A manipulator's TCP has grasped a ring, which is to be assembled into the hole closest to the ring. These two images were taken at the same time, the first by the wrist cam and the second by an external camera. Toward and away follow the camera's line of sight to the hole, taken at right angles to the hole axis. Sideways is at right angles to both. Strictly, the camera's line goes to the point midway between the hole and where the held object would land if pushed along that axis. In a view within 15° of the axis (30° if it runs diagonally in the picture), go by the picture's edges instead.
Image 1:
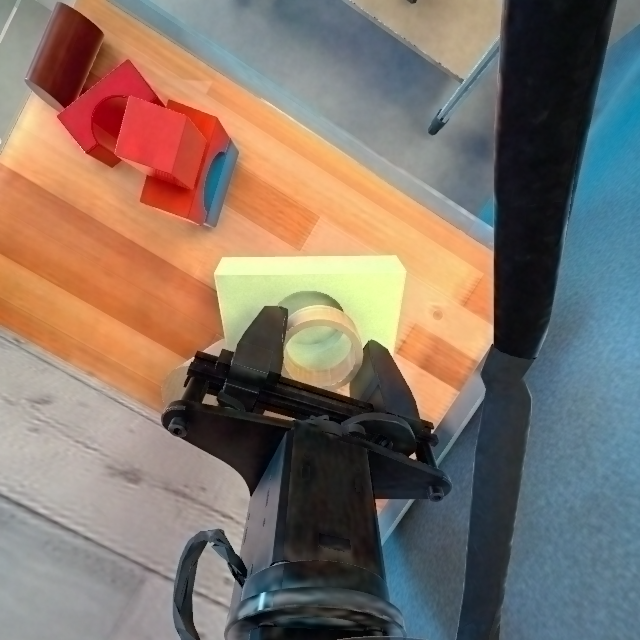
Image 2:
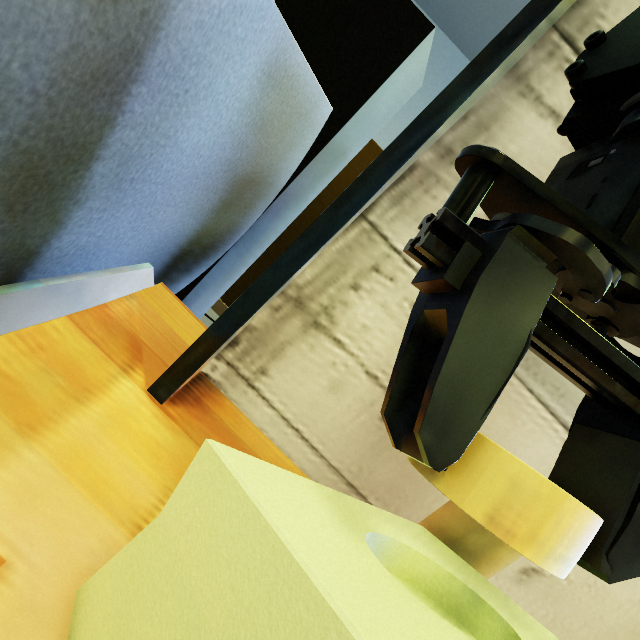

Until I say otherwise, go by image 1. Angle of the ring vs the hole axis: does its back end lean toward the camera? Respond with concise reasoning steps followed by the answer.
If it were straight, the ring would be seen about 36° from end-on
It's seen about 30° from end-on
Its back end leans 36 - 30 = 6° toward the camera, so its leading end points away from the camera
Answer: yes
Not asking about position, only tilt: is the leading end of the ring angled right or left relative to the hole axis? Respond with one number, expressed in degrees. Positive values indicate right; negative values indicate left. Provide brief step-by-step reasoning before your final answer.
Leading end at [318, 341]
10 mm back along its center line: [319, 352]
If it were straight, that would be at [319, 354]
The difference has a component of 0.4 px left
At about 2.09 px/mm, that's 0.4 / 2.09 = 0.2 mm
Its back end leans asin(0.2 / 10) = 1° that way, so its leading end points right
Answer: 1
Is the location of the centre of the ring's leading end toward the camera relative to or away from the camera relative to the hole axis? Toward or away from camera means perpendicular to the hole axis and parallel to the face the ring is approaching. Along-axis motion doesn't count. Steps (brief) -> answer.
Image 1: leading end at [318, 341], hole at [308, 324]
Image 2: leading end at [479, 511], hole at [441, 587]
Let g be the gap along the axis, d the offset away from image 1's camera, and s the offset to the right in image 1
s ≈ 4.8 mm
In image 1 it looks 9.3 mm out along the axis: 0.54 g + 0.84 d - 0.02 s = 9.3
In image 2 it looks 18.7 mm out along the axis: 0.98 g + 0.1 d - 0.19 s = 18.7
Solving: g = 20.2 mm, d = -1.8 mm
Answer: toward
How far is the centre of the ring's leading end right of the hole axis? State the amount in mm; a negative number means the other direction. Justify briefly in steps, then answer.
Leading end at [318, 341], hole at [308, 324]
Gap along the axis ≈ 20.4 mm
Pushed straight in, it lands at [316, 320]
Its miss has a component of 8.6 px right
Scale that way ≈ 1.79 px/mm
Offset = 8.6 / 1.79 = 4.8 mm
Answer: 4.8
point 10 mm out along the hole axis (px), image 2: [461, 549]
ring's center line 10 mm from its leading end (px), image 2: [503, 476]
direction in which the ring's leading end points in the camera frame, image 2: [-0.58, 0.82, -0.03]
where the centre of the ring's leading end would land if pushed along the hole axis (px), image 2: [437, 590]
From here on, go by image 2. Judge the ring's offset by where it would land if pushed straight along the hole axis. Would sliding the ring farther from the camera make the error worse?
No
